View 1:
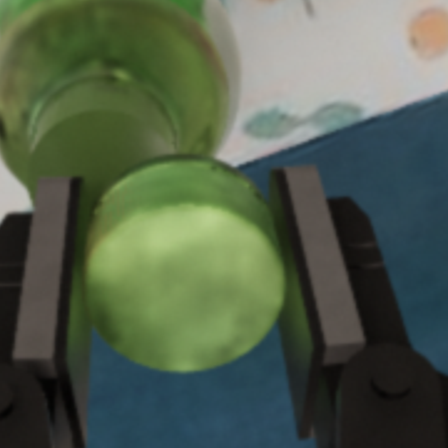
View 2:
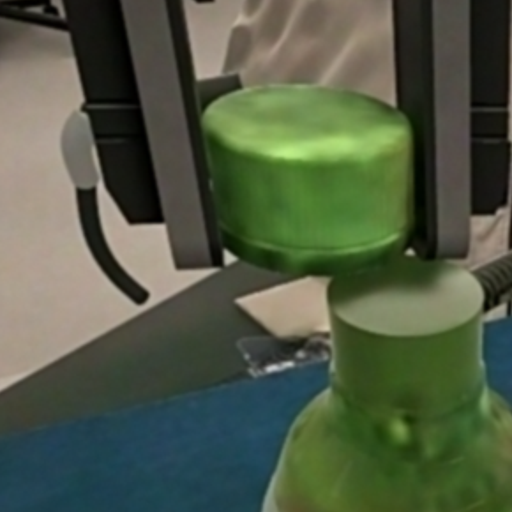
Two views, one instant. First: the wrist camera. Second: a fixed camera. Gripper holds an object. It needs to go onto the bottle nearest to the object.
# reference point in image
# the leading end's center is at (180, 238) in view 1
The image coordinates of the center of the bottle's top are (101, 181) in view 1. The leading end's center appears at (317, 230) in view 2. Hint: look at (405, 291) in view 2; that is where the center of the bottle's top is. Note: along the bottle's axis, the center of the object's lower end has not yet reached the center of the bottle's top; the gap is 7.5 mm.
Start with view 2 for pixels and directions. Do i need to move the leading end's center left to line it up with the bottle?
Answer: No
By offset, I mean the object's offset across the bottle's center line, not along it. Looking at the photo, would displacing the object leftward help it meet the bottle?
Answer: No
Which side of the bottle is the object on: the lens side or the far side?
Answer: the far side
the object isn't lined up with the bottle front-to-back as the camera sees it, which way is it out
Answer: back, away from the camera
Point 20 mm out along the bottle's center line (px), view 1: (99, 240)
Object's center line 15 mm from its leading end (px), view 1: (184, 288)
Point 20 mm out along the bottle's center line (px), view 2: (401, 166)
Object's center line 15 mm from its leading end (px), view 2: (310, 130)
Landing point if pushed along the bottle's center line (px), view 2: (322, 274)
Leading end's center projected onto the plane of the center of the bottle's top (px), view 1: (178, 217)
